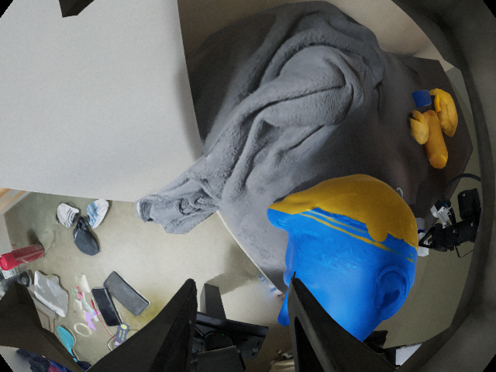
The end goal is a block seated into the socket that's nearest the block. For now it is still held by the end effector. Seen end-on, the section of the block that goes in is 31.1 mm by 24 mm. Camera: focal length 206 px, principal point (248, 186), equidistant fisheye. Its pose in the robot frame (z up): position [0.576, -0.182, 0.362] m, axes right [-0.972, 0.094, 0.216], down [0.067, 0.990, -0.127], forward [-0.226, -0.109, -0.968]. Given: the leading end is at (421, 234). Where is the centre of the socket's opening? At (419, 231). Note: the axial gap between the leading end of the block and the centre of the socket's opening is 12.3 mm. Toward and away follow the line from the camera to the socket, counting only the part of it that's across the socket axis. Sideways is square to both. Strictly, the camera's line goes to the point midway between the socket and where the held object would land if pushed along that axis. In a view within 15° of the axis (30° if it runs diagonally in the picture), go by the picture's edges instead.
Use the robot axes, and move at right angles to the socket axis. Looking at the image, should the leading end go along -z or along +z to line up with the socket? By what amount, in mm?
Can't tell exactly from this view: somewhere between 18.0 mm -z and 1.0 mm -z. I'd look again from closer, or from another side.
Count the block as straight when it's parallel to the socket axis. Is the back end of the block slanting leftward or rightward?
It slants leftward.
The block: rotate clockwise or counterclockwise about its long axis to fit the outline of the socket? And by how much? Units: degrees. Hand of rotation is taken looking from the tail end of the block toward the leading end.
Hard to tell from this view: somewhere between 25 degrees clockwise and 26 degrees counterclockwise. I'd look again from closer, or from another side.
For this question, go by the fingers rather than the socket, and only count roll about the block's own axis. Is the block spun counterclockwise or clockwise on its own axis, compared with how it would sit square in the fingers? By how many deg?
Hard to tell from this view: probably between 27 degrees clockwise and 24 degrees counterclockwise. I'd look again from closer, or from another side.
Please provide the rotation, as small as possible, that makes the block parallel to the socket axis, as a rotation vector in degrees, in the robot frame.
[4, -5, 6]
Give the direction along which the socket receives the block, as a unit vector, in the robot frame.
[-0.32, -0.85, -0.42]
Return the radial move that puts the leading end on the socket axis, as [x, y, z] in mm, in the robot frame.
[2.4, 1.4, -4.6]
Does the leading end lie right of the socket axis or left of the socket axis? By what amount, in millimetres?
Hard to tell from this view: probably between 6.0 mm left and 9.0 mm right. A closer look or another angle would help.
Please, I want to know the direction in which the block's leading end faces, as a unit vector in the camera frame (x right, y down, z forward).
[0.28, -0.82, 0.50]
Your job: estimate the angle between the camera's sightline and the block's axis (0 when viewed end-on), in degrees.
69
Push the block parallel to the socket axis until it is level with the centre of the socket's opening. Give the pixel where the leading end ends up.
(420, 230)
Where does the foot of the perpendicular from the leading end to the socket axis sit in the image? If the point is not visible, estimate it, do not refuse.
(420, 235)
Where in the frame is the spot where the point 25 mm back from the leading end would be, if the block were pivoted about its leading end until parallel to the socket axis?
(423, 241)
